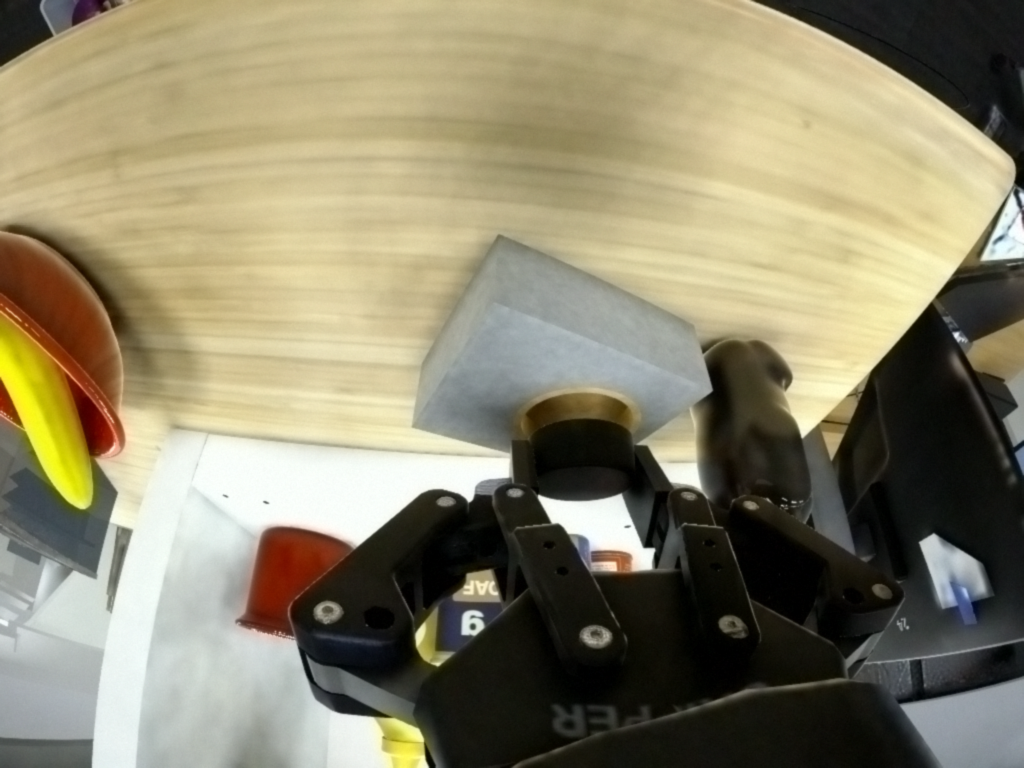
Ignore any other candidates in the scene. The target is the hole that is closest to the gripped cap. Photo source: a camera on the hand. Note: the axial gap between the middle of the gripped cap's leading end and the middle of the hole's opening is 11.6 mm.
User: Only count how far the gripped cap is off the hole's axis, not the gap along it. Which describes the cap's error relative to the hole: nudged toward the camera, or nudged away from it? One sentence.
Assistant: It's nudged toward the camera.
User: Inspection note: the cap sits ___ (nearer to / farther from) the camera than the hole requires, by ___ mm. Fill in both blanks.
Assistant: Nearer to, 6.2 mm
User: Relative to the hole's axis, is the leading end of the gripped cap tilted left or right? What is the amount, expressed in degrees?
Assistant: Right, 1 degree
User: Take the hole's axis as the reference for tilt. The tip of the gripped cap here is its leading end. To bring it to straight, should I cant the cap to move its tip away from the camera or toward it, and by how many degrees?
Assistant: Tip away from the camera, 3°
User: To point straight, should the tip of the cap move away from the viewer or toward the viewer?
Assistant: away
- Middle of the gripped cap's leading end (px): (580, 443)
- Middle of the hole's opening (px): (577, 424)
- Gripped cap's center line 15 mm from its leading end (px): (581, 481)
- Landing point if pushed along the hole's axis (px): (578, 416)
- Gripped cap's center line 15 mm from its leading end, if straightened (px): (582, 480)
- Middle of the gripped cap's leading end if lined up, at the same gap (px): (579, 450)
